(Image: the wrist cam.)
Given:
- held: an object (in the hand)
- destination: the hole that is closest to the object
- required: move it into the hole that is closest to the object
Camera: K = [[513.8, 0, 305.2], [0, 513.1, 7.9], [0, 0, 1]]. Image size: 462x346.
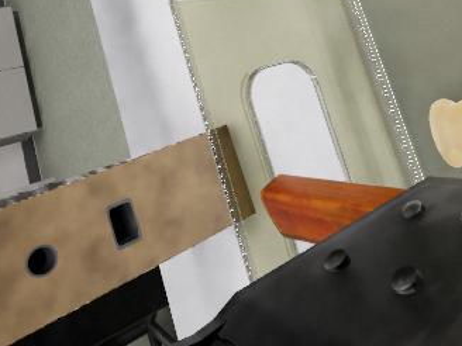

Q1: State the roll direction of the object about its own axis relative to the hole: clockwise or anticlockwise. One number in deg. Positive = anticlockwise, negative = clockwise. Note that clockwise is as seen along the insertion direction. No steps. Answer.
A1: 16.2

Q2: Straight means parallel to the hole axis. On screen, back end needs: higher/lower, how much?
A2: Higher, 8.6°

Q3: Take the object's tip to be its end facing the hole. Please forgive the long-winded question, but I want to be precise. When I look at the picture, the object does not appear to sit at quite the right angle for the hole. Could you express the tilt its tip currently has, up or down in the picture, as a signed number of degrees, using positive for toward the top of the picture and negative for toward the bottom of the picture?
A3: +8.6°

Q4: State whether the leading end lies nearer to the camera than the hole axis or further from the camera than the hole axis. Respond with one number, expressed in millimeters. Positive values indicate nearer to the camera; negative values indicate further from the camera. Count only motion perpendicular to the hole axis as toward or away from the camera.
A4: -2

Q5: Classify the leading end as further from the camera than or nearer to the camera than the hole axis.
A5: further

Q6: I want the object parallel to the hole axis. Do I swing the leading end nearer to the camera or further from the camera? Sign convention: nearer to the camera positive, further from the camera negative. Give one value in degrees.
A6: 1.7

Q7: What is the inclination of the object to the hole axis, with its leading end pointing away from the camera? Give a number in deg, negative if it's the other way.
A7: 1.7

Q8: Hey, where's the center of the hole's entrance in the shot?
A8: (124, 223)

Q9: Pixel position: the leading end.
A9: (280, 204)

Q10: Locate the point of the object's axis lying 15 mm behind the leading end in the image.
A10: (311, 210)

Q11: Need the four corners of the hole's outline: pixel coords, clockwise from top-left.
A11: (107, 210), (129, 200), (140, 236), (118, 247)

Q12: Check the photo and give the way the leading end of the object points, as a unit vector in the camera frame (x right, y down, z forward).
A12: [-0.59, 0.21, 0.78]

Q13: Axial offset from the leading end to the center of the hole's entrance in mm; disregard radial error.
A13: 125 mm

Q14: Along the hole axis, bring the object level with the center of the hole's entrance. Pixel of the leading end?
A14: (128, 223)

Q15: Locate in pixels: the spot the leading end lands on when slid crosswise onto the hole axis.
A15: (274, 204)
